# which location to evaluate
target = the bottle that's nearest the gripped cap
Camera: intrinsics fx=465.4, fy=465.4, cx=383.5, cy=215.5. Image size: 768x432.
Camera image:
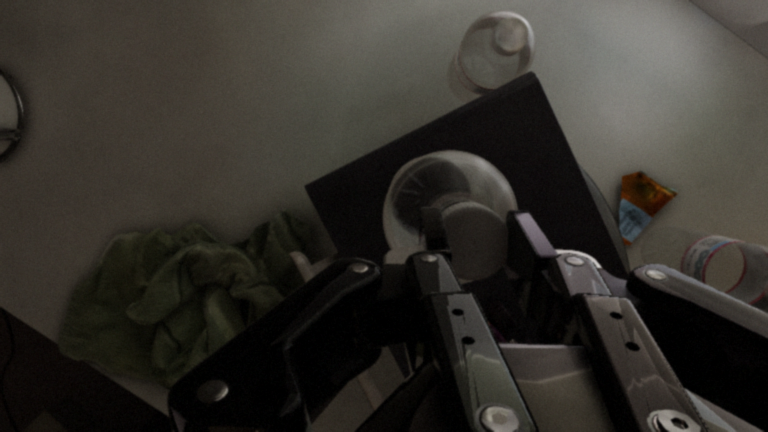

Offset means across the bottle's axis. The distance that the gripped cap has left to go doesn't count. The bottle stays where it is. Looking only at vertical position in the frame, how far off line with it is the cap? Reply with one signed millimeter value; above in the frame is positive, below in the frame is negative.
-1.8 mm

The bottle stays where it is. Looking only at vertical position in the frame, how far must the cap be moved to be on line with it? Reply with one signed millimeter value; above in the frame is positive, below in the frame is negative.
+1.8 mm

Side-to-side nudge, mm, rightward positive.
-1.4 mm
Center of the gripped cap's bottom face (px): (467, 238)
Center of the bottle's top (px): (459, 228)
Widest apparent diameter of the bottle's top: 72 px
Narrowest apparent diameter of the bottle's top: 69 px
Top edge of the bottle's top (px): (459, 192)
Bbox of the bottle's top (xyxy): [424, 192, 494, 262]
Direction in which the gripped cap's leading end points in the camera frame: [0.02, -0.11, 0.99]

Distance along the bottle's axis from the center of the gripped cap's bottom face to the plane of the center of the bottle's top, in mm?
Hard to tell from nearly end-on: about 3 to 23 mm. A side view would help.
